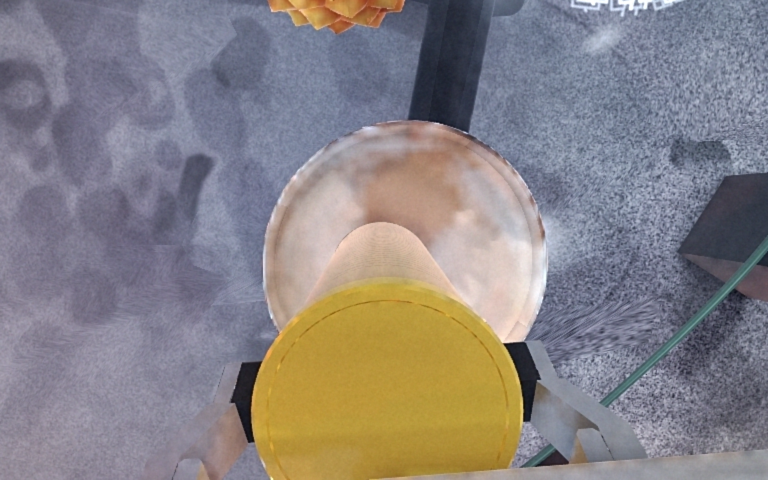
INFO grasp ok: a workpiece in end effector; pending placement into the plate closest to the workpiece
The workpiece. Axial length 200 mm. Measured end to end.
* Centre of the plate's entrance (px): x=405, y=266
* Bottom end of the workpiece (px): x=381, y=271
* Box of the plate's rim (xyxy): [266, 124, 543, 402]
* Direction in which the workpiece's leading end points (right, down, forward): [-0.01, -0.12, 0.99]
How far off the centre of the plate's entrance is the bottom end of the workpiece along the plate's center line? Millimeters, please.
Can't tell exactly from nearly end-on: roughly 0 to 18 mm. A side view would settle it.
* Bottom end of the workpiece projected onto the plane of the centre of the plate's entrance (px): x=381, y=270
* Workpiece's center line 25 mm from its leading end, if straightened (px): x=382, y=277
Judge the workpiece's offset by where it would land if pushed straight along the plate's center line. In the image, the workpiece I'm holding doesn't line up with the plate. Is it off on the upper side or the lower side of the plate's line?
lower
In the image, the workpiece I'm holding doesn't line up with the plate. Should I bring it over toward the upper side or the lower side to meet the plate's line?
upper
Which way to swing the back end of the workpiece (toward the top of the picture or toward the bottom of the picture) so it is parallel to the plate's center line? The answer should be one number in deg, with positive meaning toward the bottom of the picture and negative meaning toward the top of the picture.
-3
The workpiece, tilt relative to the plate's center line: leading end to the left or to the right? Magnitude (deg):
1 degree right
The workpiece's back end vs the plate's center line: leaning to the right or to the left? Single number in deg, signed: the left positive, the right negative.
1
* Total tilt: 3 degrees
